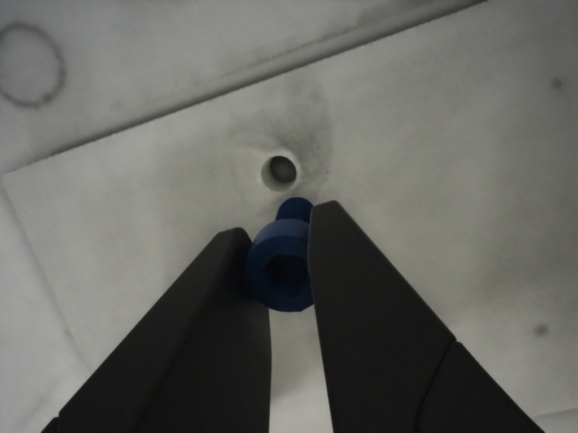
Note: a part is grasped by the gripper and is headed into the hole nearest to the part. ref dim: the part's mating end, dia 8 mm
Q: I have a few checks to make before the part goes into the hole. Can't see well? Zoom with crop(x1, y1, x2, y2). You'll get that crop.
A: crop(230, 160, 410, 340)
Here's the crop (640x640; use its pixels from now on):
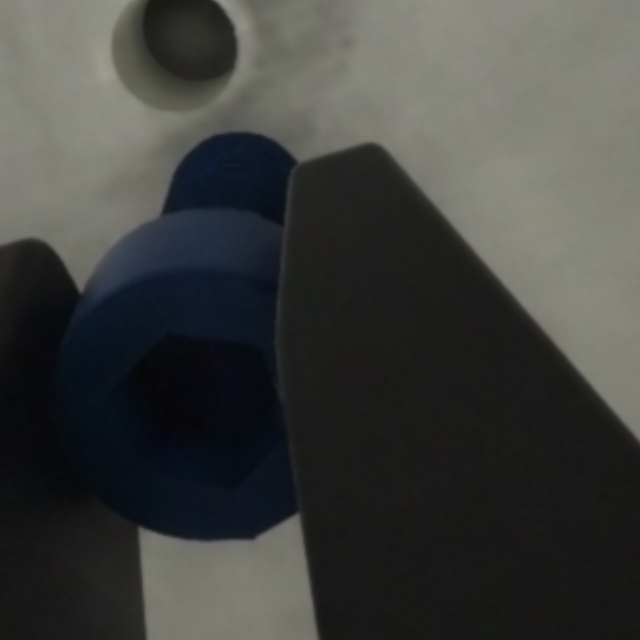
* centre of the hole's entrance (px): (174, 48)
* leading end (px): (239, 195)
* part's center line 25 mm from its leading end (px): (205, 381)
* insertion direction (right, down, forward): [0.11, -0.23, 0.97]
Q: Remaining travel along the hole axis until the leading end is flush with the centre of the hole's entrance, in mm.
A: Can't tell exactly from nearly end-on: about 16 to 28 mm. A look from the side would settle it.
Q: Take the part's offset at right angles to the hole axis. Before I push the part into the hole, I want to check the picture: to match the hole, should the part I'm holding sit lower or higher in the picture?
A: higher
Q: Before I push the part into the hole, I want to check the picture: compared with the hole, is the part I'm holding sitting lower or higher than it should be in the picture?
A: lower
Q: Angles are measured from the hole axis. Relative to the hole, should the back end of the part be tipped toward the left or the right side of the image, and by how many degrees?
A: Toward the left side, 2.2 degrees
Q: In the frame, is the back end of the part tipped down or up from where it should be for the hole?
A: down
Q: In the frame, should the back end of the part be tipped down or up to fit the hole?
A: up
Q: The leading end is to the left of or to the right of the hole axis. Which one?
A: right
